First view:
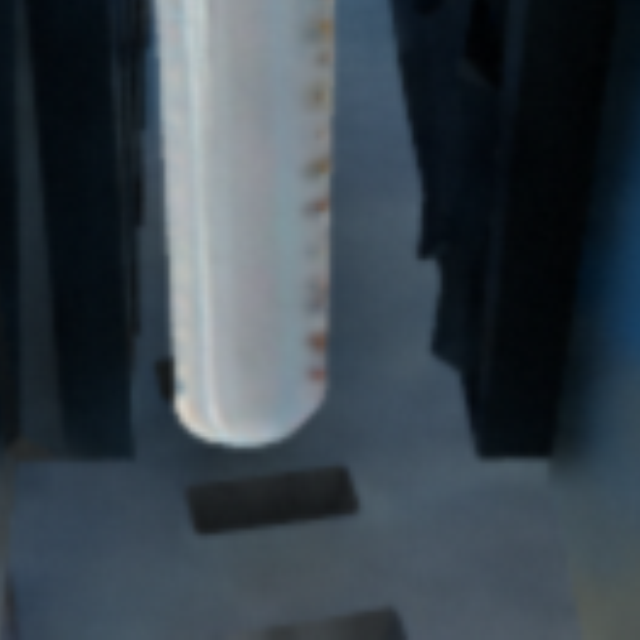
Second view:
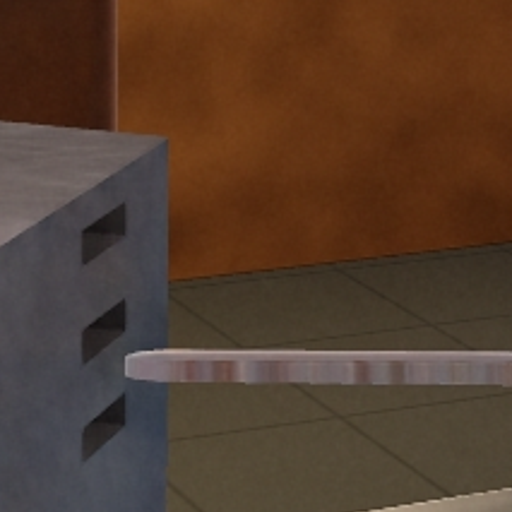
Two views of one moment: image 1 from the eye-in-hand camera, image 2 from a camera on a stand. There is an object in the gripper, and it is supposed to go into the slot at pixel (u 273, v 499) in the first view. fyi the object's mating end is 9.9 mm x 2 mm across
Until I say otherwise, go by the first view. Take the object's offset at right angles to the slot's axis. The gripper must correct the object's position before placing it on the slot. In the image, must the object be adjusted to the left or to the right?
To the right
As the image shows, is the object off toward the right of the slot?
No
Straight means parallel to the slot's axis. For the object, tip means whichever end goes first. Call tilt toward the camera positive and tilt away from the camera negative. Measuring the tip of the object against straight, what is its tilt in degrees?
-8°
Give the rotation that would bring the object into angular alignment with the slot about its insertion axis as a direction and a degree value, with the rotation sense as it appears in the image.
anticlockwise 11 deg
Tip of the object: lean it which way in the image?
Left
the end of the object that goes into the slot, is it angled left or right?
right
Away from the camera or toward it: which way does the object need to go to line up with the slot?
toward
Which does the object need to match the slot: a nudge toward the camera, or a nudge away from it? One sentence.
It needs a nudge toward the camera.
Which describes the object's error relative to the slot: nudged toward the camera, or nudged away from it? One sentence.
It's nudged away from the camera.
